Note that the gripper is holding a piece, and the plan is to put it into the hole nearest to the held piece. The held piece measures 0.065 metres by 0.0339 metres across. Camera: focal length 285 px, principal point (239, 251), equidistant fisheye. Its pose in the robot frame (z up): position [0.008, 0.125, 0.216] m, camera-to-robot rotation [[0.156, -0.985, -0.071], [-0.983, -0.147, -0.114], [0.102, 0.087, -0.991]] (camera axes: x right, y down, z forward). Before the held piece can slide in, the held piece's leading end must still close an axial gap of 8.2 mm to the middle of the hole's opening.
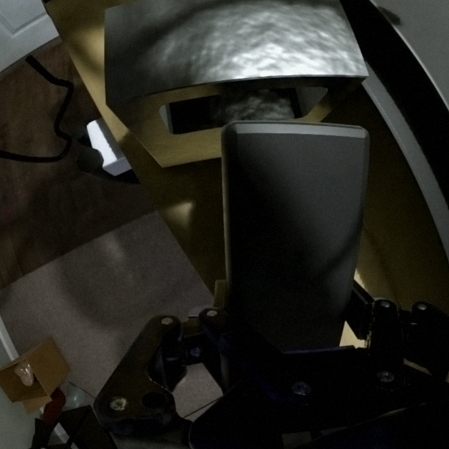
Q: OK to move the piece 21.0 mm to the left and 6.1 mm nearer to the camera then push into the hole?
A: Not yet. Swing the piece's rear end 11° to the right and 17° nearer to the camera, pivoting on its leading end. Then make that move, and slide it straight in.
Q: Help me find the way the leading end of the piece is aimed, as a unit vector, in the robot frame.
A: [0.93, 0.20, 0.32]
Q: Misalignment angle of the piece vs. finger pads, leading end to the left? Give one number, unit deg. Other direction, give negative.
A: 1
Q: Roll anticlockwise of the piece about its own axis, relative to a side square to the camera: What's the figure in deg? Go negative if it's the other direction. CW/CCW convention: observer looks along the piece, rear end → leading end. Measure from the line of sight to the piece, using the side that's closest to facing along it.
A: -16
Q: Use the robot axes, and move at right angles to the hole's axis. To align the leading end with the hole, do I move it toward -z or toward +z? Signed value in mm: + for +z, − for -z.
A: 0.1
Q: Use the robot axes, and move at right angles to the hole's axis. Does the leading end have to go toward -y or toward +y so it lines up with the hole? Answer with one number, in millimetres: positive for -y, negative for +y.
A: -20.7
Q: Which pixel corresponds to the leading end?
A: (293, 122)
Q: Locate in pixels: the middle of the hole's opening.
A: (243, 110)
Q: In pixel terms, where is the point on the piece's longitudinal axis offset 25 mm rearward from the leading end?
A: (292, 175)
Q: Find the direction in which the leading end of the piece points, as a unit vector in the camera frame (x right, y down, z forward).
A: [-0.02, -0.91, -0.41]
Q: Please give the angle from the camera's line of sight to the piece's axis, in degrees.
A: 88
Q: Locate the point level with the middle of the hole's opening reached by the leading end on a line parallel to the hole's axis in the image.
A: (289, 106)
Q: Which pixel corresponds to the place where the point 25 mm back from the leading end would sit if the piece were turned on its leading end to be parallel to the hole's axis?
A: (304, 174)
